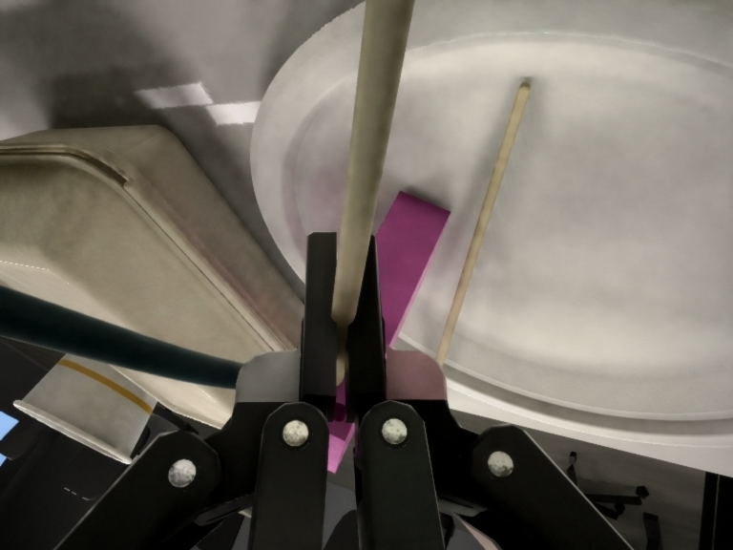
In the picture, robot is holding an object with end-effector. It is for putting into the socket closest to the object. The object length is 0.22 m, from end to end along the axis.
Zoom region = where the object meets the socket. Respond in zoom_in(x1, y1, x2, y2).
zoom_in(240, 330, 370, 460)
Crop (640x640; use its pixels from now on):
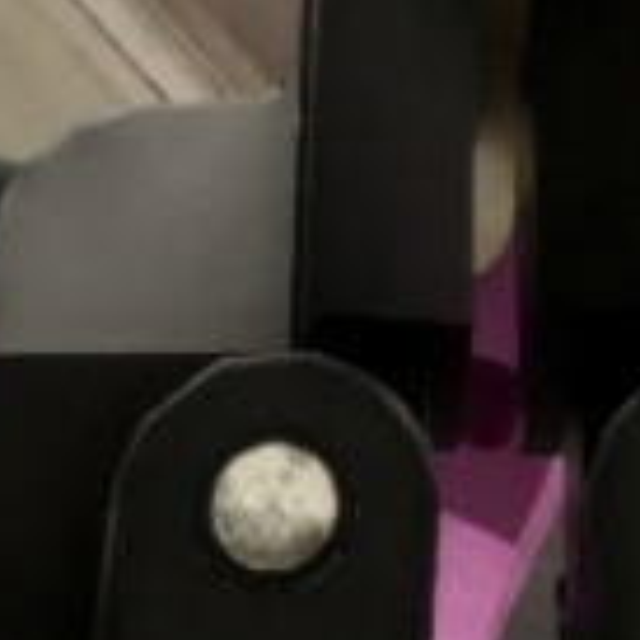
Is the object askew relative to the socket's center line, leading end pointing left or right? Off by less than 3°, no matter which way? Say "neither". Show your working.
Leading end at (463, 230)
20 mm back along its center line: (482, 100)
If it were straight, that would be at (485, 92)
The difference has a component of 1.5 px left
At about 21.1 px/mm, that's 1.5 / 21.1 = 0.1 mm
Its back end leans asin(0.1 / 20) = 0° that way
Final answer: neither
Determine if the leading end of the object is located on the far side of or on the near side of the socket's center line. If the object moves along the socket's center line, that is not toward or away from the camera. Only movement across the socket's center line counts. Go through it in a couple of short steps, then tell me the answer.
Leading end at (463, 230), socket at (481, 402)
Gap along the axis ≈ 22.8 mm
Pushed straight in, it lands at (443, 352)
Its miss has a component of 41.9 px to the far side
Scale that way ≈ 16.35 px/mm
Offset = 41.9 / 16.35 = 2.6 mm
Final answer: Far side
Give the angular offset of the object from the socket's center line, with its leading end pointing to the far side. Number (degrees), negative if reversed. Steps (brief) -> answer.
Leading end at (463, 230)
20 mm back along its center line: (482, 100)
If it were straight, that would be at (485, 92)
The difference has a component of 8.5 px to the near side
At about 19.94 px/mm, that's 8.5 / 19.94 = 0.4 mm
Its back end leans asin(0.4 / 20) = 1° that way, so its leading end points to the far side
Final answer: 1
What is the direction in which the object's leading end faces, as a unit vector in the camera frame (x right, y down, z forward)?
[-0.10, 0.47, 0.88]
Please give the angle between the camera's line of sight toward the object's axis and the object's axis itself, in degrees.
18°
